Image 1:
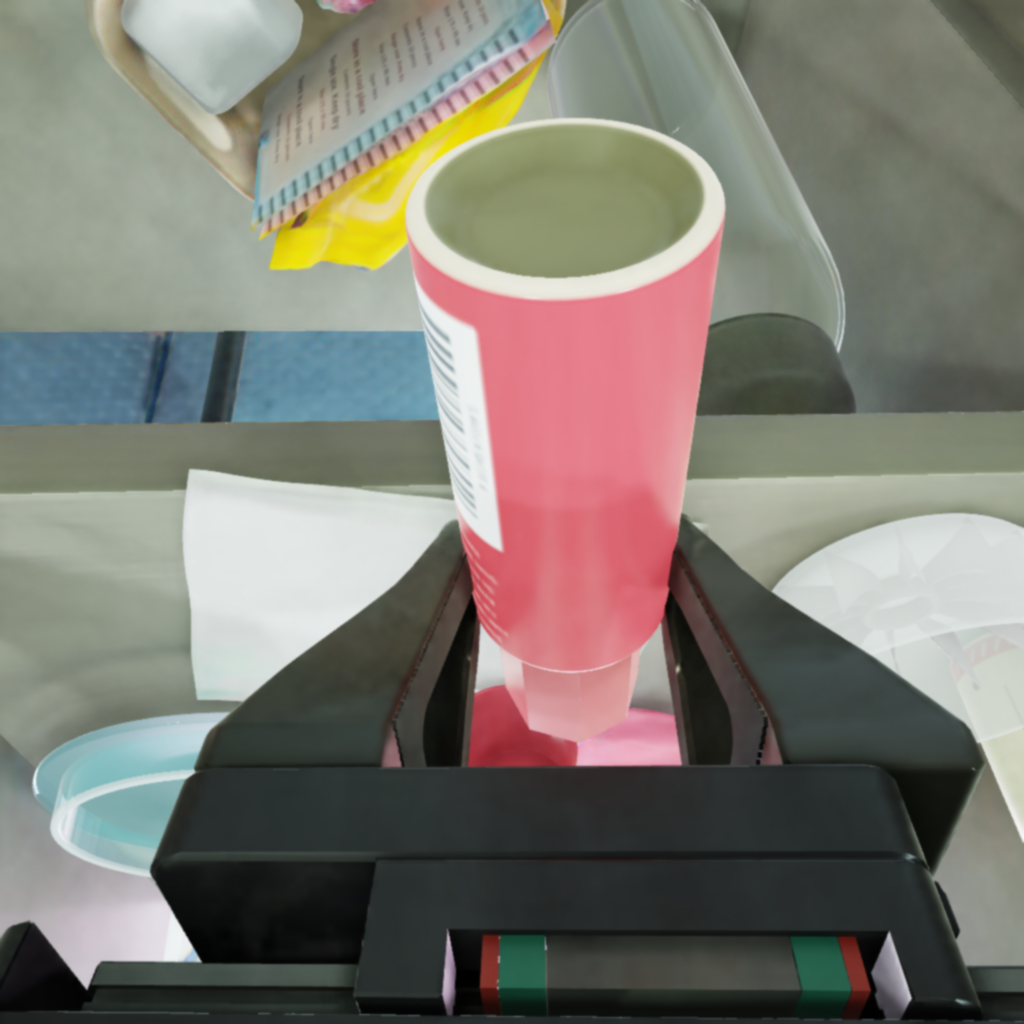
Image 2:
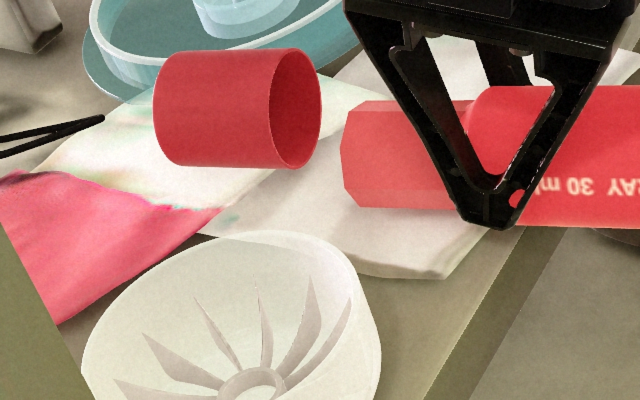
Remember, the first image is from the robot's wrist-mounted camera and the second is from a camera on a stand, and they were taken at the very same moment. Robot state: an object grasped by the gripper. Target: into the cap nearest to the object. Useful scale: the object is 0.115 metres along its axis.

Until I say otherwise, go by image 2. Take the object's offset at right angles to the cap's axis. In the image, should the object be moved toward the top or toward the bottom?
Top
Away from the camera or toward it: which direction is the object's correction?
Away from the camera.
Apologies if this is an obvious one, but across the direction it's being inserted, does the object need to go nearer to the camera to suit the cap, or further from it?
further
